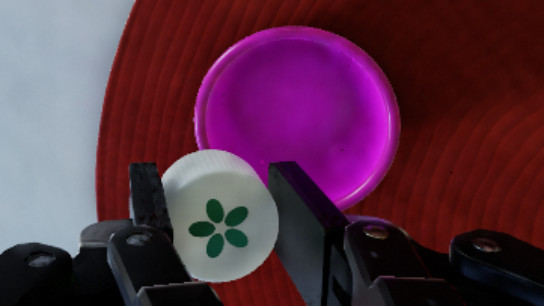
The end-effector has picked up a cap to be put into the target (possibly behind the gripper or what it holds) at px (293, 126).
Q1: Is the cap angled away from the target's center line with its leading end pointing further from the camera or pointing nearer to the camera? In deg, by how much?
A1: Further, 2°
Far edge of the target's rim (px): [288, 211]
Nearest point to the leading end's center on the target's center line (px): [298, 158]
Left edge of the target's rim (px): [203, 119]
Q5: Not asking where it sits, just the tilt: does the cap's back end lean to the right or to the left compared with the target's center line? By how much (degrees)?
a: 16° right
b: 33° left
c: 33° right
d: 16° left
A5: a
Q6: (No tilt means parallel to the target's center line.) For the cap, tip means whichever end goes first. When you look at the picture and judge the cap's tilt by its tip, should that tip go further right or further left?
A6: The tip should go further right.
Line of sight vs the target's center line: 18°
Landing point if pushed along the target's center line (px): [215, 165]
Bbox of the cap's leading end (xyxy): [153, 148, 262, 253]
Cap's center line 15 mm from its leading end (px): [220, 226]
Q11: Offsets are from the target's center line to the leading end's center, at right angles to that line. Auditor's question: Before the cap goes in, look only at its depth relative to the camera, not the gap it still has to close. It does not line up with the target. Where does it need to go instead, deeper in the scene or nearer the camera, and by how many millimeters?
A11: Nearer the camera, 14.4 mm
